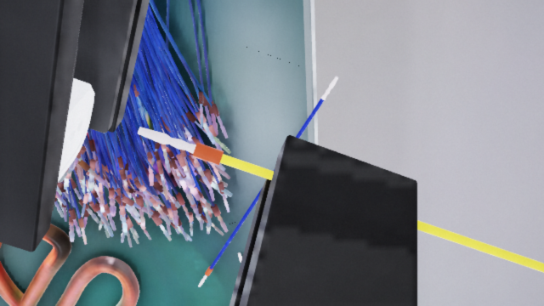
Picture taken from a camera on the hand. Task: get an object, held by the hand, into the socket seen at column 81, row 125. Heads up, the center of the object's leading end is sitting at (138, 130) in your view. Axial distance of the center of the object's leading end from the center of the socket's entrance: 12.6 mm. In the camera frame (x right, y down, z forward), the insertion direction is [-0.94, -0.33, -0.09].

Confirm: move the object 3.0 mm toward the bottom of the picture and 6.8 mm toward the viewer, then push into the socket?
No. That move goes the wrong way. Move the object 3.0 mm toward the bottom of the picture and 6.8 mm away from the viewer. Then push it straight in.
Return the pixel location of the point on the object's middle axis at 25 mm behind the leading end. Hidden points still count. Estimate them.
(254, 169)
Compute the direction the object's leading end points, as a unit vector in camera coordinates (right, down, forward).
[-0.94, -0.32, -0.10]
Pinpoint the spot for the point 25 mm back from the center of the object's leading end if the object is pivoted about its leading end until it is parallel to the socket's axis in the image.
(254, 170)
